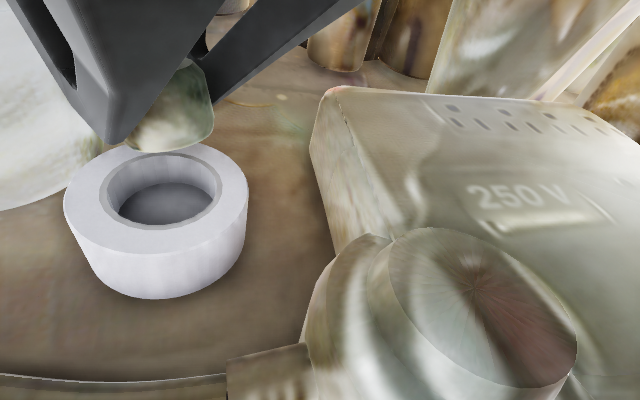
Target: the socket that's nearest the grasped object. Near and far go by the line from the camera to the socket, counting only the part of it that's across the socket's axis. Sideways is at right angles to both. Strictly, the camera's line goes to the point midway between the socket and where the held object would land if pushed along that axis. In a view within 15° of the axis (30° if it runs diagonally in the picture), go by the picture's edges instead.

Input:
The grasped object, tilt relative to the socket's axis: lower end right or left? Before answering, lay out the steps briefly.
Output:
Lower end at (171, 133)
10 mm back along its center line: (158, 96)
If it were straight, that would be at (166, 99)
The difference has a component of 7.2 px left
At about 4.5 px/mm, that's 7.2 / 4.5 = 1.6 mm
Its top leans asin(1.6 / 10) = 9° that way, so its lower end points right
=> Right
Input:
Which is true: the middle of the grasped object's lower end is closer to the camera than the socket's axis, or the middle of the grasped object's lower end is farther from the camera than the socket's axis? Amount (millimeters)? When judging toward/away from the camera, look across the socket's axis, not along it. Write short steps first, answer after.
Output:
Lower end at (171, 133), socket at (164, 186)
Gap along the axis ≈ 6.7 mm
Pushed straight in, it lands at (173, 153)
Its miss has a component of 32.3 px farther from the camera
Scale that way ≈ 2.46 px/mm
Offset = 32.3 / 2.46 = 13.1 mm
=> Farther, 13.1 mm
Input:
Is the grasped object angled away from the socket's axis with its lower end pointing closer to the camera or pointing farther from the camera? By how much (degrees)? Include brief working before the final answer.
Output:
If it were straight, the grasped object would be seen about 55° from end-on
It's seen about 69° from end-on
Its top leans 69 - 55 = 14° farther from the camera, so its lower end points closer to the camera
=> Closer, 14°
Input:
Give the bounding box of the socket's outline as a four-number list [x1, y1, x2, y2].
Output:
[106, 155, 216, 225]
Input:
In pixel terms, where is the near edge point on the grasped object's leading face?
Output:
(172, 151)
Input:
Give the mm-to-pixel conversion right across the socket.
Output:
4.4
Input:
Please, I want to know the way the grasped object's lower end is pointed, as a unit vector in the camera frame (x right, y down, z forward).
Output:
[0.02, 0.81, 0.59]
